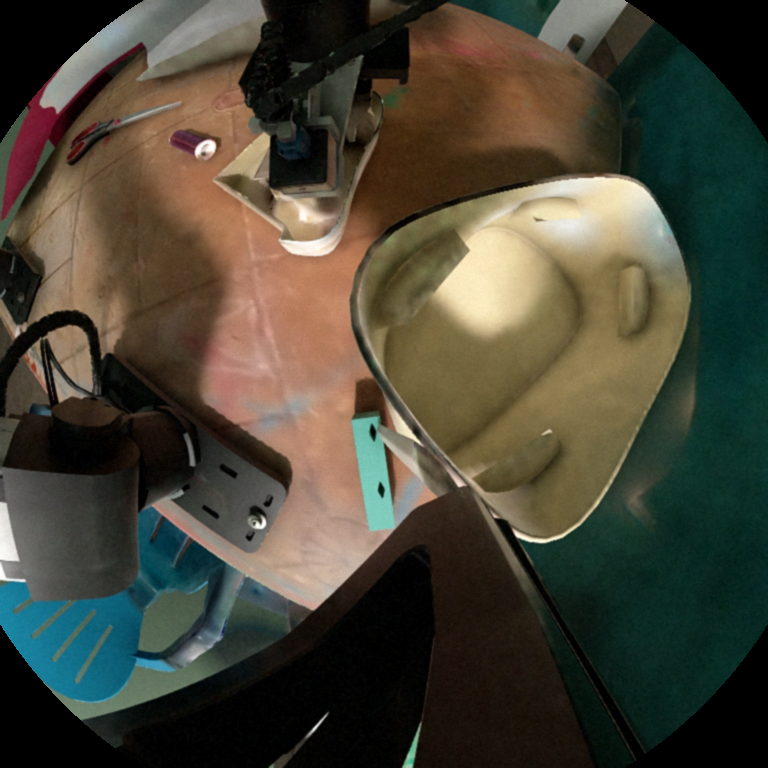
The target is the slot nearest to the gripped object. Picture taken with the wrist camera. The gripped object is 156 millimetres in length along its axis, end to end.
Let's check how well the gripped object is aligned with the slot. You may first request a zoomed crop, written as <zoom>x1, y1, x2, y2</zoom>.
<zoom>330, 390, 430, 490</zoom>
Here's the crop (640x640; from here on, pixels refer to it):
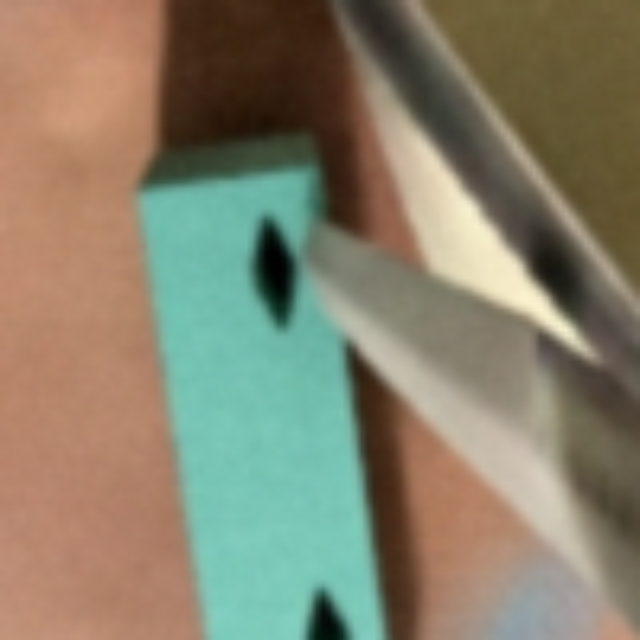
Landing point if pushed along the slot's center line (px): (311, 253)

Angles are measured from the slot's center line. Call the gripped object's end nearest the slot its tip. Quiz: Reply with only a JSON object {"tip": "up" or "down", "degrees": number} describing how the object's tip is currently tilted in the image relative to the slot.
{"tip": "down", "degrees": 4}

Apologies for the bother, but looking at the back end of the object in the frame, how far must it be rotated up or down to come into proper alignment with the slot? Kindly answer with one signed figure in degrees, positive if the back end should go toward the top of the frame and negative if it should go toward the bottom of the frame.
-4°
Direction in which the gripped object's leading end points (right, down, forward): [-0.12, 0.05, 0.99]
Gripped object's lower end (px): (312, 256)

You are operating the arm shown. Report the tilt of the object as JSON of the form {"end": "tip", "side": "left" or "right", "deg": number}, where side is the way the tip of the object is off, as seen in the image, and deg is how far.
{"end": "tip", "side": "left", "deg": 5}

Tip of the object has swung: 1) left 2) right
1
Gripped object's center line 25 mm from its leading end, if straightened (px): (318, 306)

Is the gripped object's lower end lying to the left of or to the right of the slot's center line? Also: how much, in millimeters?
3.5 mm right

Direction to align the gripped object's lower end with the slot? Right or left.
Left
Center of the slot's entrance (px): (274, 273)
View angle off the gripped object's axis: 8°
